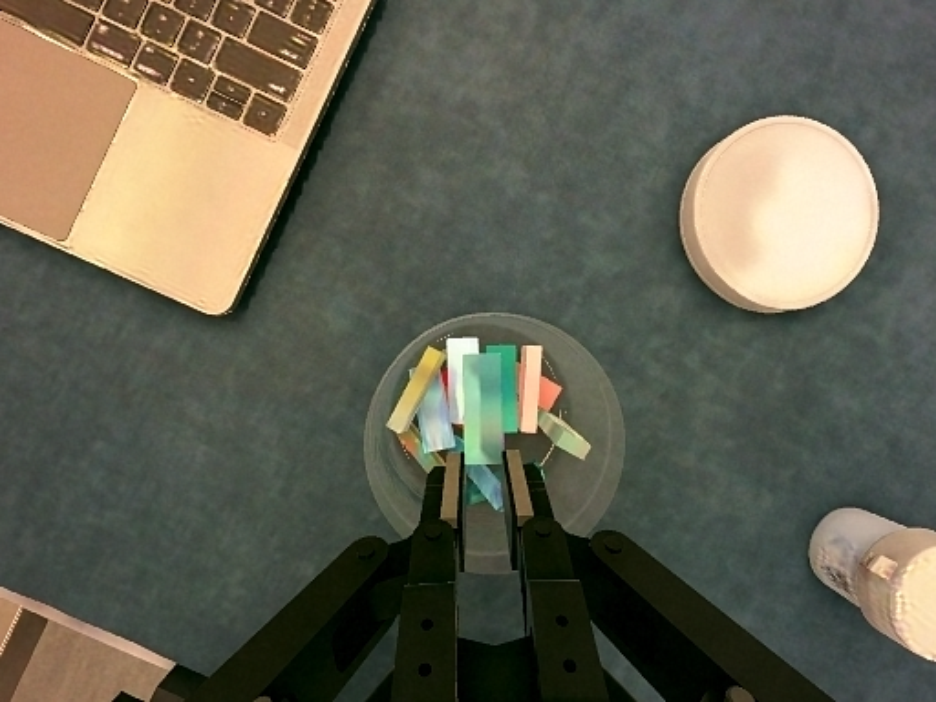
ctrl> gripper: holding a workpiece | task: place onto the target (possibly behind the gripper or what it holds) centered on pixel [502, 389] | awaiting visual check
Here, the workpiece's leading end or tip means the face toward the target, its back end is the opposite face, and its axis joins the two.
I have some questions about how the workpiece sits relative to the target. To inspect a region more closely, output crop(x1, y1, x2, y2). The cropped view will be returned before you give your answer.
crop(370, 290, 570, 490)
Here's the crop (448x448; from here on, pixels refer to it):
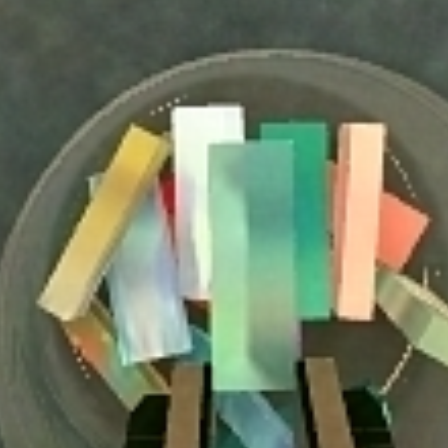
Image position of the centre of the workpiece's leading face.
[250, 261]
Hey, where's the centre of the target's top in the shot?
[295, 221]
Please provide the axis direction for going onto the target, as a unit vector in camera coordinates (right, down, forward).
[-0.05, -0.01, 1.00]
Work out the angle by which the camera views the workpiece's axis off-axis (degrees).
7°
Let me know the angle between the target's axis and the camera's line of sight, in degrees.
10°
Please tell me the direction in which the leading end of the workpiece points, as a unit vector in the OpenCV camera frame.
[-0.03, 0.03, 1.00]
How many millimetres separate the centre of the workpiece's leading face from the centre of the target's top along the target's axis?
Unclear when looking along the axis: about 17 to 38 mm. A look from the side would settle it.
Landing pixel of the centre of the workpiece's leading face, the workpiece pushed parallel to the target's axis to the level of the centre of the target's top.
[237, 238]
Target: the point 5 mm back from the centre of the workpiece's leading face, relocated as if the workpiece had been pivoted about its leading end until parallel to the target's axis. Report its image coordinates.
[253, 265]
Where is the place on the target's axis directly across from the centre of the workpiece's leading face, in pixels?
[320, 241]
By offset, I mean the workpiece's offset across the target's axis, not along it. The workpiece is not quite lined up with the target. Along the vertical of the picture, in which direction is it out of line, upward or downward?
Downward
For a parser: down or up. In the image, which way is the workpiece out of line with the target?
down
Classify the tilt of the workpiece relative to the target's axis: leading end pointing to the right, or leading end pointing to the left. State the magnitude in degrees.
Unclear from this view: probably between 23° left and 5° right. I'd look again from closer, or from another side.
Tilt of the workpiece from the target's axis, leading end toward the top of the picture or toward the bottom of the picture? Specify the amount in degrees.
Hard to tell from this view: somewhere between 18° up and 10° down. I'd look again from closer, or from another side.
